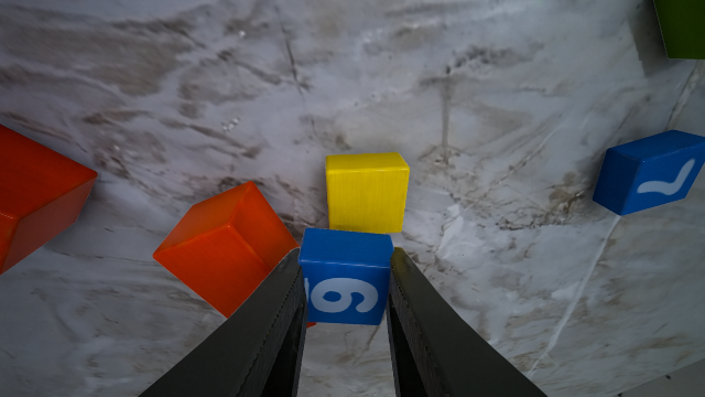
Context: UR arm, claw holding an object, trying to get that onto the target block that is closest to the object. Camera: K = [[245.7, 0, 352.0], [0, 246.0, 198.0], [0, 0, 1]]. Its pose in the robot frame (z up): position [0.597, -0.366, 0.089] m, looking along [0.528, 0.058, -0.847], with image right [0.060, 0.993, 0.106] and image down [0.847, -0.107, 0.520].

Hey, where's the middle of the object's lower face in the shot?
(343, 260)
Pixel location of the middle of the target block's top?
(367, 205)
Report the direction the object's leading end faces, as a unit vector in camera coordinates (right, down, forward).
[-0.03, -0.52, 0.85]
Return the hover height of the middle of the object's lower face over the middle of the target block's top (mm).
11.9
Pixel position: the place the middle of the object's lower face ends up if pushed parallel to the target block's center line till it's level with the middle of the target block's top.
(341, 237)
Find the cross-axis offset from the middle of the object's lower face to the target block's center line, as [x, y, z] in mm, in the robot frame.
[-13.8, 10.7, 0.0]
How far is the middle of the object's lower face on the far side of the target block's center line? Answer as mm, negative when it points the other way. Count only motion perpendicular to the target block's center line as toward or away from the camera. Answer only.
+12.7
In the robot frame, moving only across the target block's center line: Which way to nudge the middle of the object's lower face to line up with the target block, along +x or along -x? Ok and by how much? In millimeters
13.8 mm -x
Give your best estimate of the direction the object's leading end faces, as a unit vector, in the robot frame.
[0.01, 0.08, -1.00]
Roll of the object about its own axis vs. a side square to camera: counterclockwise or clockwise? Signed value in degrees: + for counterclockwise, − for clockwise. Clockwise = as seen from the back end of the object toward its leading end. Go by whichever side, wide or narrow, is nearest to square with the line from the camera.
-6
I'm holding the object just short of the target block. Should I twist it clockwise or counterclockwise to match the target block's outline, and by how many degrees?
Counterclockwise, 8 degrees.
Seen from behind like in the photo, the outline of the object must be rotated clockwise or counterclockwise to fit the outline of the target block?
counterclockwise
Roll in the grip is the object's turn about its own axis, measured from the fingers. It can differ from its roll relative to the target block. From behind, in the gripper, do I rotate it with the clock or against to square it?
against
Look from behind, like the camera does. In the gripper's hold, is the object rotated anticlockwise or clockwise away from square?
It's rotated clockwise by 7 degrees.
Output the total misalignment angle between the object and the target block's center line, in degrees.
5
